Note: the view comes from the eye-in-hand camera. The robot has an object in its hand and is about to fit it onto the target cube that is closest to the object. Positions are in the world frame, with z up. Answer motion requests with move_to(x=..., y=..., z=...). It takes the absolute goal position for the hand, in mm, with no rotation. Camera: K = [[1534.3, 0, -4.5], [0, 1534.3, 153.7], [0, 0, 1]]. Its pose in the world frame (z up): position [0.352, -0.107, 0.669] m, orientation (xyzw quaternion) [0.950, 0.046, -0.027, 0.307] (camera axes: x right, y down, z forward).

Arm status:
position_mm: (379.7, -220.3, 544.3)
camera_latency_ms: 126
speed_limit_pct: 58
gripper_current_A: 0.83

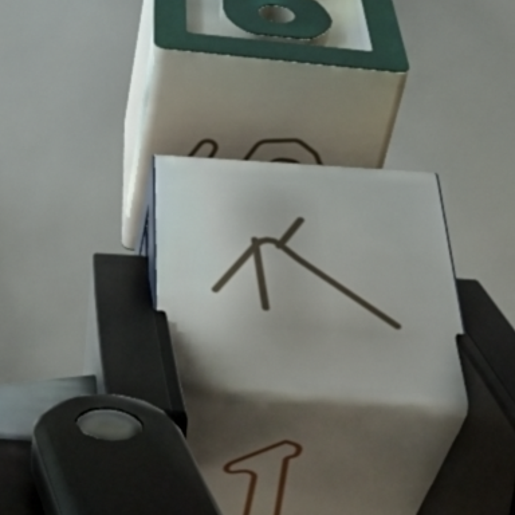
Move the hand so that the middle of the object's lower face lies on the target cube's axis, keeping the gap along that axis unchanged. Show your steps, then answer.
Now at (379.7, -220.3, 544.3)
Move by (-0.6, 1.5, 0.0)
x: 379.7 - 0.6 = 379.1
y: -220.3 + 1.5 = -218.8
z: 544.3 + 0.0 = 544.3
So: move_to(x=379.1, y=-218.8, z=544.3)

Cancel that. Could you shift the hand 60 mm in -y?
move_to(x=379.7, y=-280.3, z=544.3)
